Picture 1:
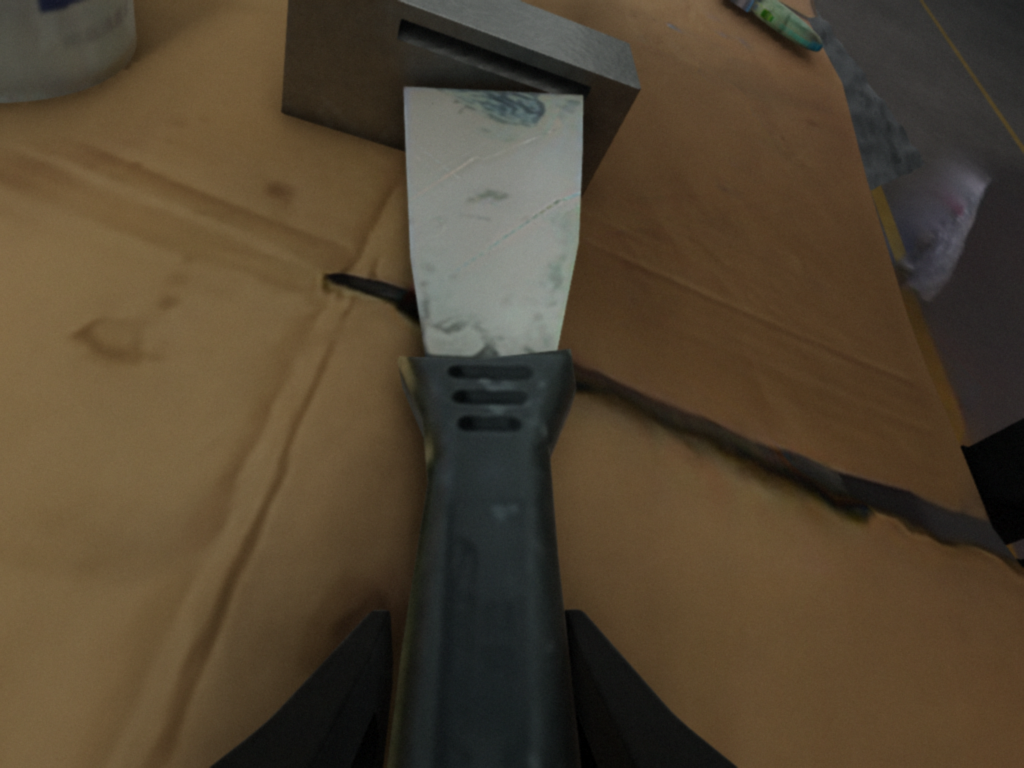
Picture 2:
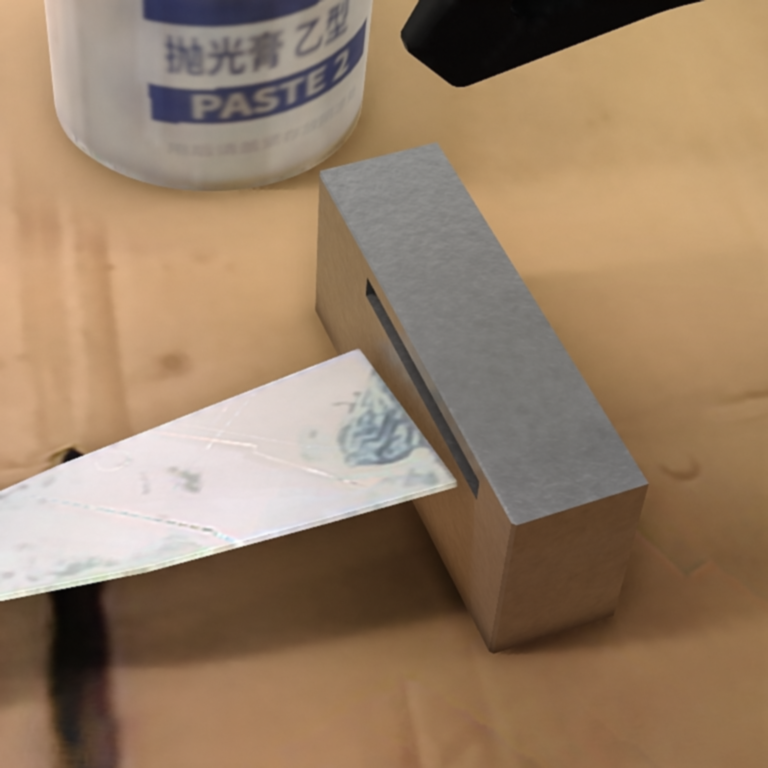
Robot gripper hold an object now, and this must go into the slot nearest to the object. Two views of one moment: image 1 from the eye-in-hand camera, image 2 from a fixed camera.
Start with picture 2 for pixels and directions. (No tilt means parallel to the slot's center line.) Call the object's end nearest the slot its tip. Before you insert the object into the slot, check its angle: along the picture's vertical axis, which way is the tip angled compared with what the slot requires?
Up
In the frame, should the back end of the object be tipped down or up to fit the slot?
up
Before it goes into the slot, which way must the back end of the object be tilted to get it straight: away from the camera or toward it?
The back end must be tilted 2° toward the camera.
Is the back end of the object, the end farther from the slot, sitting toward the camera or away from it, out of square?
Away from it
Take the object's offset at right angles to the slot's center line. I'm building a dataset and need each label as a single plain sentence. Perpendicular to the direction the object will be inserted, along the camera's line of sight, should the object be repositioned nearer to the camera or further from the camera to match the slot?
It should be repositioned nearer to the camera.
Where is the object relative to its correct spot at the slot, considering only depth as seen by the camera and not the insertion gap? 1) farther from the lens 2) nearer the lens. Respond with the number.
1
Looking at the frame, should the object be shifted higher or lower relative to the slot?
Higher
